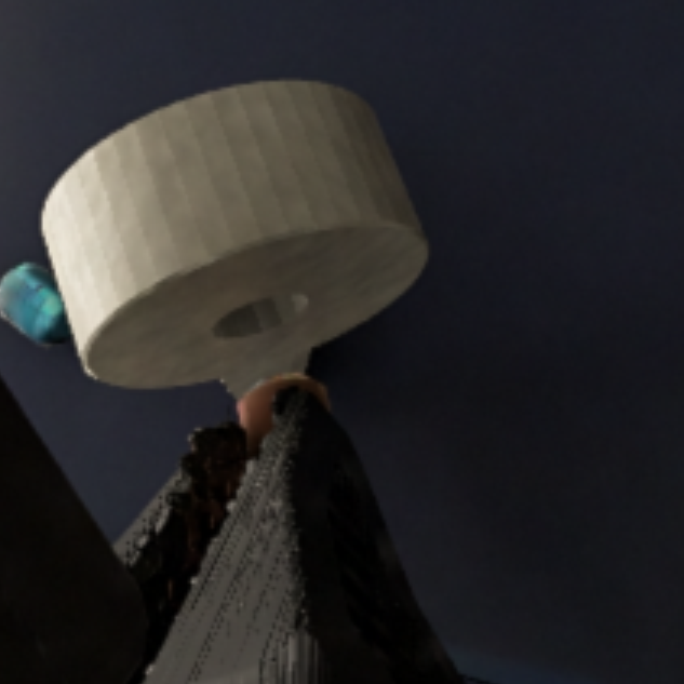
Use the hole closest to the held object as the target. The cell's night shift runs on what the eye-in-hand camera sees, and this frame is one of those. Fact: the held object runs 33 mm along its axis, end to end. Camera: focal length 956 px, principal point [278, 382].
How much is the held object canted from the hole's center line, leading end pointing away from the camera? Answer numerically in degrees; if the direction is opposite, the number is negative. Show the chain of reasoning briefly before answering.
If it were straight, the held object would be seen about 76° from end-on
It's seen about 67° from end-on
Its back end leans 76 - 67 = 9° toward the camera, so its leading end points away from the camera
Final answer: 9
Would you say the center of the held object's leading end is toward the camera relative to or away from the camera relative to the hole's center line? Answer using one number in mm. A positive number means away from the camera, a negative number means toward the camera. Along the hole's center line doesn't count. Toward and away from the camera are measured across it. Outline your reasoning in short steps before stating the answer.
Leading end at [279, 386], hole at [259, 316]
Gap along the axis ≈ 10.1 mm
Pushed straight in, it lands at [261, 336]
Its miss has a component of 18.9 px away from the camera
Scale that way ≈ 1.73 px/mm
Offset = 18.9 / 1.73 = 10.9 mm
Final answer: 10.9
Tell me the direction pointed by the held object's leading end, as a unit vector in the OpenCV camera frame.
[-0.20, -0.90, 0.39]
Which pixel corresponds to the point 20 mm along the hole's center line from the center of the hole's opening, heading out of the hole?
[297, 423]
